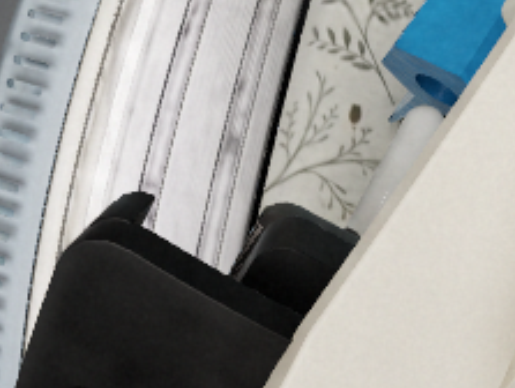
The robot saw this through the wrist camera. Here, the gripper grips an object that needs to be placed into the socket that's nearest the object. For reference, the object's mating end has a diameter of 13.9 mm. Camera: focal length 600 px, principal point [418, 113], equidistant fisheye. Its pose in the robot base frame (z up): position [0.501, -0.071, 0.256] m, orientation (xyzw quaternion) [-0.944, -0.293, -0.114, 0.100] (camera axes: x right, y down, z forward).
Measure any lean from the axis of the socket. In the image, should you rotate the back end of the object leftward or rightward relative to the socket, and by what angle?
Leftward, 5.3°
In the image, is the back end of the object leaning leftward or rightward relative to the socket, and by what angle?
Rightward, 5.3°
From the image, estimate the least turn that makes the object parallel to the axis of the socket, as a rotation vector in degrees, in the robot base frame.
[7, 0, -4]
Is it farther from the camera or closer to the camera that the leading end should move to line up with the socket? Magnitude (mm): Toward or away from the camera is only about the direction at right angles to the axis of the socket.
Unclear from this view: probably between 6 mm closer and 5 mm farther. A closer look or another angle would help.
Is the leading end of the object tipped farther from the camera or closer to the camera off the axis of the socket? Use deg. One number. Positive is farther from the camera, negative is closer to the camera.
6.5
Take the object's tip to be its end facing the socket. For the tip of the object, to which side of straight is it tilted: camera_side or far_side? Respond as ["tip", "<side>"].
["tip", "far_side"]
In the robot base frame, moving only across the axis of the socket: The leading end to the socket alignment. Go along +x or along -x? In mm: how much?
2 mm -x
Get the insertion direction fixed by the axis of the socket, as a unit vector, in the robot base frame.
[0.00, 1.00, 0.00]
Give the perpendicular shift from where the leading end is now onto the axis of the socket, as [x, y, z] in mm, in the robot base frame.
[-2.1, 0.0, 1.1]
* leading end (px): [433, 108]
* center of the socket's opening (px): [437, 90]
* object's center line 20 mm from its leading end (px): [405, 162]
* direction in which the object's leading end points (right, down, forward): [0.43, -0.82, 0.36]
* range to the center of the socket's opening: 18.9 cm
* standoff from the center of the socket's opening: 5 mm
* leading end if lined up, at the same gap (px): [429, 103]
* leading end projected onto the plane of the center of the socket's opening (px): [442, 95]
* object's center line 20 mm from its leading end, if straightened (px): [399, 160]
